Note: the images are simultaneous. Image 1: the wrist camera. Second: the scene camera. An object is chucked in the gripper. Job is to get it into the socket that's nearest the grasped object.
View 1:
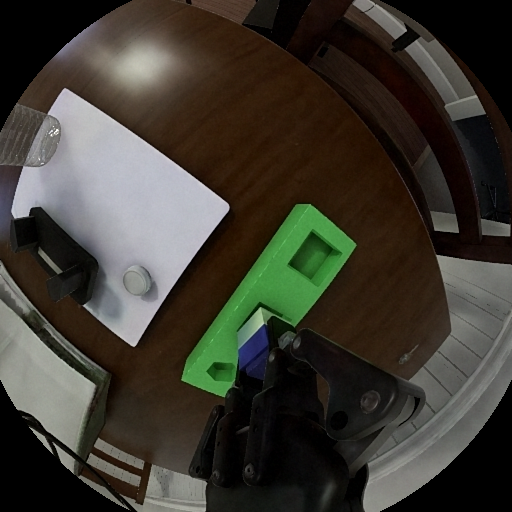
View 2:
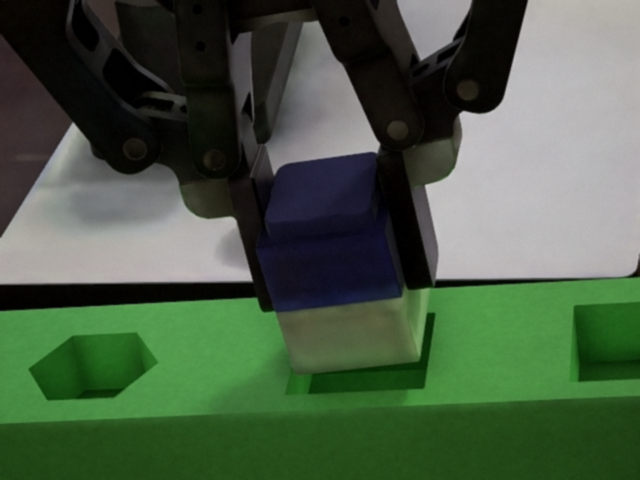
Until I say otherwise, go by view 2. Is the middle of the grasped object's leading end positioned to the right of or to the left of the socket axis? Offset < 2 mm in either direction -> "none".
none
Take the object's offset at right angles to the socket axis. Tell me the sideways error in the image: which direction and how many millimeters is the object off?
Right, 1.5 mm
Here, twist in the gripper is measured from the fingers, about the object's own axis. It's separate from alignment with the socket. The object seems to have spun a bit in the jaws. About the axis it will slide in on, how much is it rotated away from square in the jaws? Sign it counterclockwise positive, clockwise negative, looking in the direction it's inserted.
-2°
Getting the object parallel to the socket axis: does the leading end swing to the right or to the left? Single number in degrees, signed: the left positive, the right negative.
6
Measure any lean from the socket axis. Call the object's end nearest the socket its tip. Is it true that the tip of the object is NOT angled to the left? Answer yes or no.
yes
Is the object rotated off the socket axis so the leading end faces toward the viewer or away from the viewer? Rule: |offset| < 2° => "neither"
away
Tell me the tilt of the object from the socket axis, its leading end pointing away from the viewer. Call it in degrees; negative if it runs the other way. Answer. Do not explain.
3
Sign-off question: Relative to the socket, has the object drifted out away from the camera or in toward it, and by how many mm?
Out away from the camera, 1.8 mm
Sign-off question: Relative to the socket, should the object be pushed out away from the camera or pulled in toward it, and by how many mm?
In toward the camera, 1.8 mm
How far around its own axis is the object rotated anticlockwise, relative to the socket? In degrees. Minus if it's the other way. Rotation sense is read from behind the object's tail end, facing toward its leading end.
-1
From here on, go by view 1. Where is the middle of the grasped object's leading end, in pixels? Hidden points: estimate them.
(264, 327)
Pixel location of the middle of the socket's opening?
(264, 325)
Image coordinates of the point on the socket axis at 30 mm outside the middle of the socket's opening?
(269, 348)
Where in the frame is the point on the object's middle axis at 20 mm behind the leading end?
(267, 345)
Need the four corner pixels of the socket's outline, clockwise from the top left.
(259, 301), (292, 319), (268, 346), (236, 331)
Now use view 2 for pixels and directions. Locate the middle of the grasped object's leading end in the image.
(364, 330)
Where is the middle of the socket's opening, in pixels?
(361, 352)
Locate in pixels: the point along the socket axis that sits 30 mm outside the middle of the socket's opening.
(345, 250)
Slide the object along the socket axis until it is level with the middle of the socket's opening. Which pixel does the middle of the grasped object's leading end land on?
(367, 348)
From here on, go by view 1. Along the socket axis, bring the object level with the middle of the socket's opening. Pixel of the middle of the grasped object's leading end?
(263, 324)
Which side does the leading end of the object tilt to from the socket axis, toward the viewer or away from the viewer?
toward
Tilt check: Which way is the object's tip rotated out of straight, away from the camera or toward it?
The tip is rotated 7° toward the camera.
